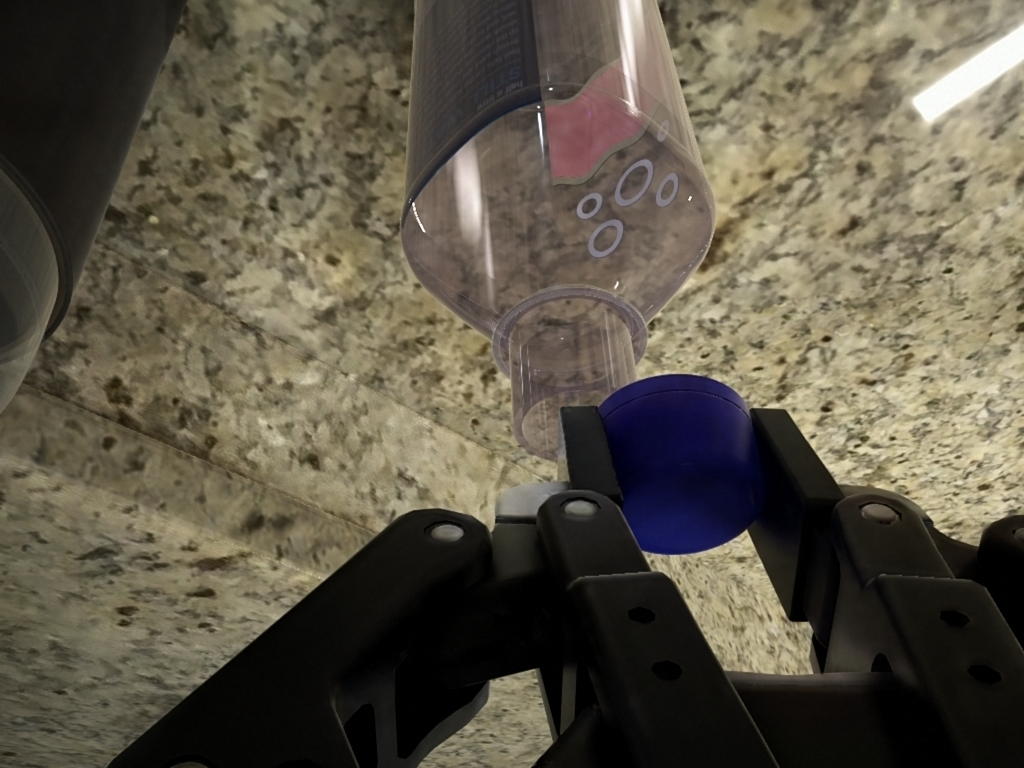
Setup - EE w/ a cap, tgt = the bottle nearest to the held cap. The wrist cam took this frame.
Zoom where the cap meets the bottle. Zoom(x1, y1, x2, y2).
zoom(480, 200, 950, 670)
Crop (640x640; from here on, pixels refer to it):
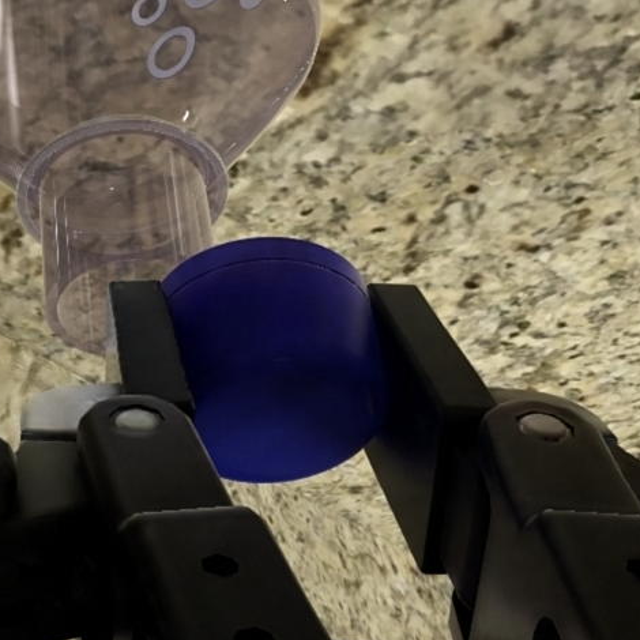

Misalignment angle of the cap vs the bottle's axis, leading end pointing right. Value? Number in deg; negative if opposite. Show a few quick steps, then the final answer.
Leading end at (256, 311)
10 mm back along its center line: (265, 369)
If it were straight, that would be at (268, 372)
The difference has a component of 2.1 px left
At about 7.7 px/mm, that's 2.1 / 7.7 = 0.3 mm
Its back end leans asin(0.3 / 10) = 2° that way, so its leading end points right
Answer: 2

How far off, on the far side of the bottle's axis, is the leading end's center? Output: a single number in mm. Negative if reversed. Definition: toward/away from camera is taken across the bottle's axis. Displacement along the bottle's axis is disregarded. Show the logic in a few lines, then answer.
Leading end at (256, 311), bottle at (133, 306)
Gap along the axis ≈ 4.2 mm
Pushed straight on, it lands at (252, 287)
Its miss has a component of 3.0 px toward the camera
Scale that way ≈ 4.3 px/mm
Offset = 3.0 / 4.3 = 0.7 mm
Answer: -0.7

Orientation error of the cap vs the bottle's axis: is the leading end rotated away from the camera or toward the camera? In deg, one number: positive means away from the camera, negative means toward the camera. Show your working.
If it were straight, the cap would be seen about 54° from end-on
It's seen about 50° from end-on
Its back end leans 54 - 50 = 4° toward the camera, so its leading end points away from the camera
Answer: 4
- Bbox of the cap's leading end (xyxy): [148, 235, 367, 378]
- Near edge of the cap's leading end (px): (250, 236)
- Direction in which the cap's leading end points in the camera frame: [0.00, -0.72, 0.69]
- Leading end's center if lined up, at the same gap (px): (136, 331)
